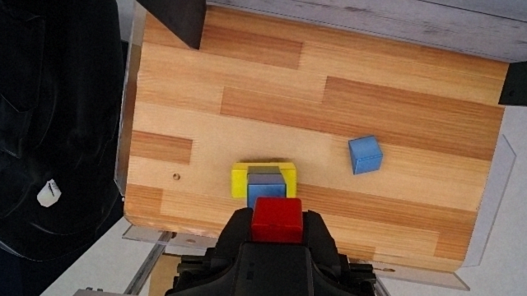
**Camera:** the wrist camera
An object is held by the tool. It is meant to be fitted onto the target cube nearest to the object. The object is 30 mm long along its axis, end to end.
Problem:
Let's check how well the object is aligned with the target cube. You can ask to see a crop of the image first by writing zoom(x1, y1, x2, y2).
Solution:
zoom(220, 180, 320, 280)
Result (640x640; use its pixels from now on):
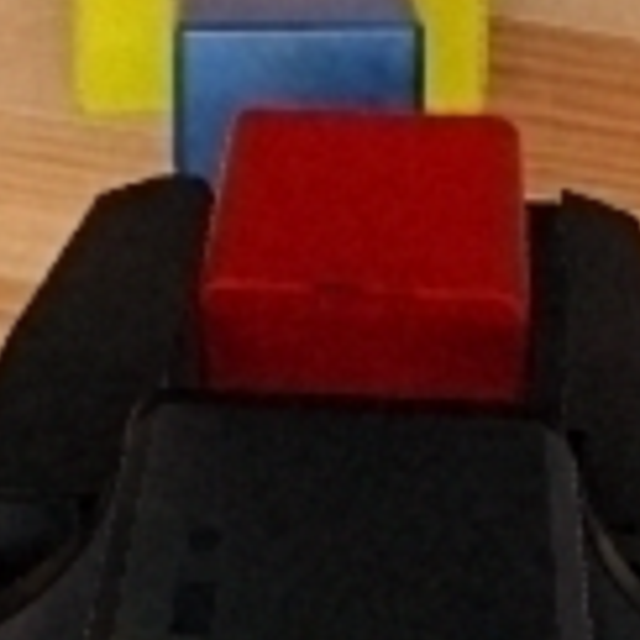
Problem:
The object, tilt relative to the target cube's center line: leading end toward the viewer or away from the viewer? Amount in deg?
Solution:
Toward, 12°
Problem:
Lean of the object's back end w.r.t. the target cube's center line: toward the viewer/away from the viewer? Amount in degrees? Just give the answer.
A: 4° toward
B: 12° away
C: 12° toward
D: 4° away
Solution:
B
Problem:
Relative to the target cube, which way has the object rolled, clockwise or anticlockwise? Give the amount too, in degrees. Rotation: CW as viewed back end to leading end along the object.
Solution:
0°
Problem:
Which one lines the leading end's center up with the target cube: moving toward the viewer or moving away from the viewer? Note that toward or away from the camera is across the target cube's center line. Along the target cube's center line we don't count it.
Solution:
Toward
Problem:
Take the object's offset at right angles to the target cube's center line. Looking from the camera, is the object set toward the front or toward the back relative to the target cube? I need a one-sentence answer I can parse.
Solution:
It is set toward the back.
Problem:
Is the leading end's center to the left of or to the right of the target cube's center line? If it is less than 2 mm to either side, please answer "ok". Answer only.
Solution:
Right
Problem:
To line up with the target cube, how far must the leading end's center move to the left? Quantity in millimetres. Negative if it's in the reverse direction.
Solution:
6.5
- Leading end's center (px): [373, 228]
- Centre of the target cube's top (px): [299, 144]
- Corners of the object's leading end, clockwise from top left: [230, 101], [523, 113], [511, 350], [233, 337]
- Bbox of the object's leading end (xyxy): [230, 101, 523, 350]
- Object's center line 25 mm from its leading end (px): [363, 384]
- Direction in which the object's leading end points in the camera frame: [0.08, -0.38, 0.92]
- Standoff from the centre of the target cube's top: 25.4 mm
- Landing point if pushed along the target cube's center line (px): [356, 146]
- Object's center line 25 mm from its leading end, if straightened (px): [394, 330]
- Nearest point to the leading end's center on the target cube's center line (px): [309, 226]
